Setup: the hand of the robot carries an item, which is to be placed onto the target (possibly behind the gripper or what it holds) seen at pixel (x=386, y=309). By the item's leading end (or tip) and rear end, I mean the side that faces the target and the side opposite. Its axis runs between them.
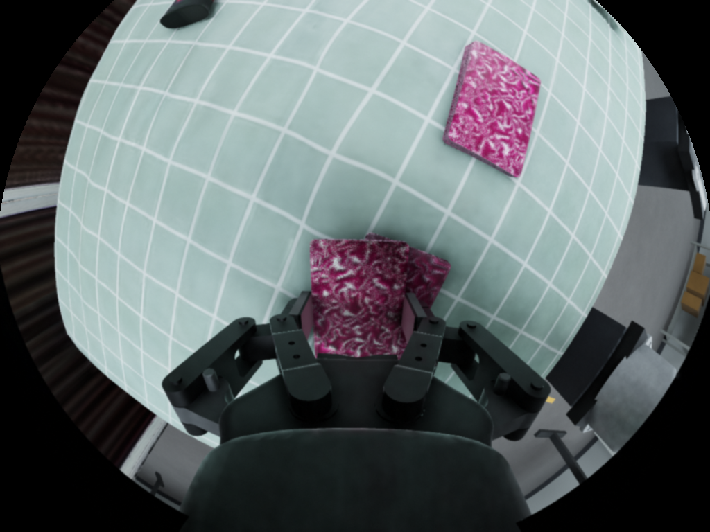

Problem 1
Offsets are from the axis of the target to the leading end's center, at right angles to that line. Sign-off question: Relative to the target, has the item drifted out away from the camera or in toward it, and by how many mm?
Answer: In toward the camera, 7 mm
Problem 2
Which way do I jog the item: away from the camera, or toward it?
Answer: away
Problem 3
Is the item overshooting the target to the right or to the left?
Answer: left
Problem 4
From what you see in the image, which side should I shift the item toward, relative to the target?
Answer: The right
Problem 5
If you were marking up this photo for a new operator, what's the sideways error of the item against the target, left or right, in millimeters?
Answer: Left, 18 mm
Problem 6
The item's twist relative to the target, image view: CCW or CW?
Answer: CCW
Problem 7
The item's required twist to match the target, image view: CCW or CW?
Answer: CW
